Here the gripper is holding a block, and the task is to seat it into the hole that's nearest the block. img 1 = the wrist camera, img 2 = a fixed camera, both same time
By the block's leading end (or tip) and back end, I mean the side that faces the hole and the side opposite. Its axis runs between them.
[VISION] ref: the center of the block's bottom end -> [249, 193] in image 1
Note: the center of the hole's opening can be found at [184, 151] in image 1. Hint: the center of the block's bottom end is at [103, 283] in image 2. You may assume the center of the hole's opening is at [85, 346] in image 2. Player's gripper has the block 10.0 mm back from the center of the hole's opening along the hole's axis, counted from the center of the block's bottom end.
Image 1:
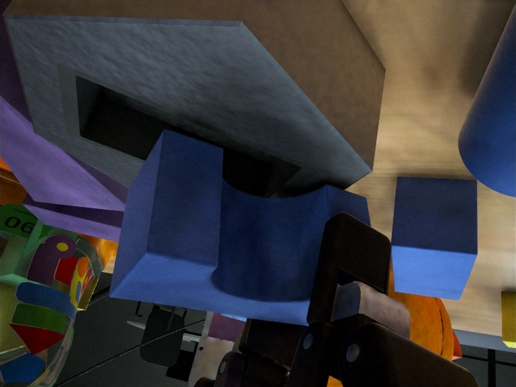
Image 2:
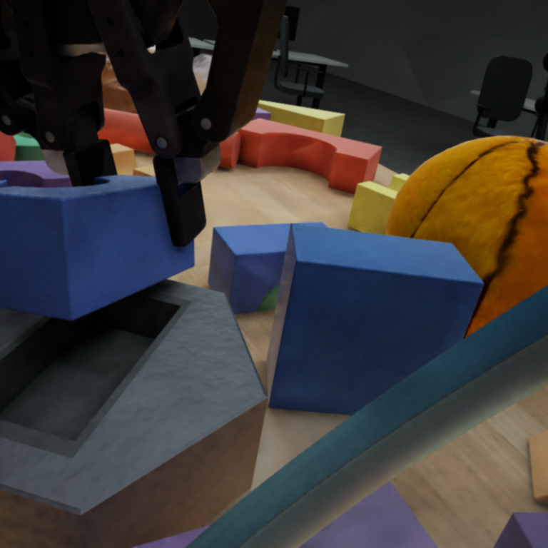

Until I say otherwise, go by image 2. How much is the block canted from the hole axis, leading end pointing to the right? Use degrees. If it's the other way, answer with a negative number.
3
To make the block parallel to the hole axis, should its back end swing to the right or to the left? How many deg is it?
Right, 3°
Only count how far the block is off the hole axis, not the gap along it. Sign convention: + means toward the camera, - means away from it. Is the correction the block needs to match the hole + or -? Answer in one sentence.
The correction is +.
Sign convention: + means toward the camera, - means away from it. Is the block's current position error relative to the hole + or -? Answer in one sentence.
The error is -.
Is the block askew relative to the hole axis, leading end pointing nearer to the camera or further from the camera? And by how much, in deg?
Nearer, 14°
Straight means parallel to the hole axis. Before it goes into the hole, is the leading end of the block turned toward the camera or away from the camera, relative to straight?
toward
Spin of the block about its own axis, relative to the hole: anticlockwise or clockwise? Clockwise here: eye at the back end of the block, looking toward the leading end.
Clockwise
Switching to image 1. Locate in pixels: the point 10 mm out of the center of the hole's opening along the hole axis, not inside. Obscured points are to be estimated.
[175, 174]
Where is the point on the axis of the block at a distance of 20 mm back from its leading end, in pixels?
[249, 246]
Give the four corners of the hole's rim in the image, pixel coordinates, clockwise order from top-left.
[75, 74], [302, 167], [261, 204], [79, 136]
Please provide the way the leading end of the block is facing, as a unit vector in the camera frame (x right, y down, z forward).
[0.00, -0.85, 0.52]
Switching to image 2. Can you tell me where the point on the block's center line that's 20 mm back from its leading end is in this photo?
[99, 231]
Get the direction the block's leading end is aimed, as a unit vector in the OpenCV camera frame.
[-0.02, 0.96, 0.27]
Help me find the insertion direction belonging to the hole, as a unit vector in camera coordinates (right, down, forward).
[-0.15, 0.87, 0.47]
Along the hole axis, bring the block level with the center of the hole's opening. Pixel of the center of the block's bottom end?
[103, 305]
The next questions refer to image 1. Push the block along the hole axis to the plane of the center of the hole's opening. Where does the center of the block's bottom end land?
[256, 168]
